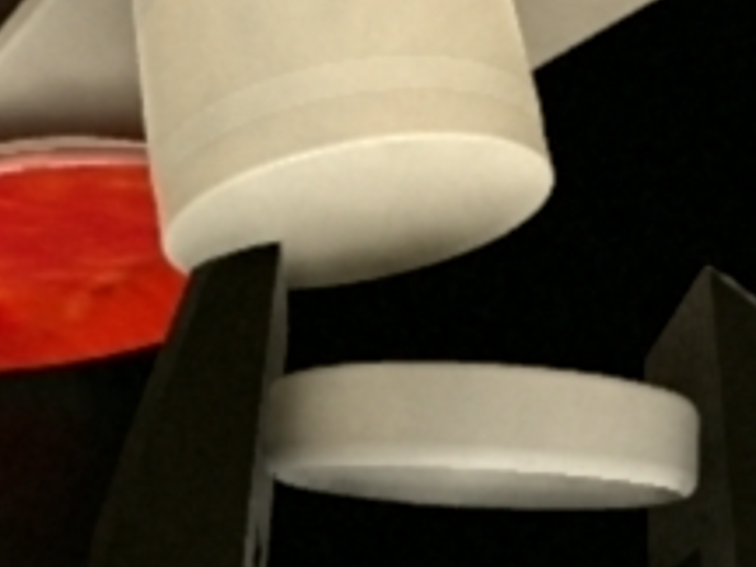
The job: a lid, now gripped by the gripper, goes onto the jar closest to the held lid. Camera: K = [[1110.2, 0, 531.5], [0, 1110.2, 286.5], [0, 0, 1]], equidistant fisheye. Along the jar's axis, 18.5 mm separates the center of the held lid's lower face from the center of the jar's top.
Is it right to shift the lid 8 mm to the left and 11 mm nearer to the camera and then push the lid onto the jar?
No. Tilt the lid's tail end 15° to the right, pivoting on its leading end. Then make that move, and push it straight on.
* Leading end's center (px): (482, 407)
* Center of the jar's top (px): (360, 224)
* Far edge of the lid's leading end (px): (481, 437)
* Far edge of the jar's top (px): (377, 279)
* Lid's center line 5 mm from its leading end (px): (479, 454)
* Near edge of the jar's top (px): (336, 148)
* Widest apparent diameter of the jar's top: 394 px
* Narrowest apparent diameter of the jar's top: 133 px
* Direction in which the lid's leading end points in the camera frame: [0.04, -0.96, 0.27]
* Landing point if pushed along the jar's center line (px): (446, 242)
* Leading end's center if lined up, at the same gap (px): (396, 406)
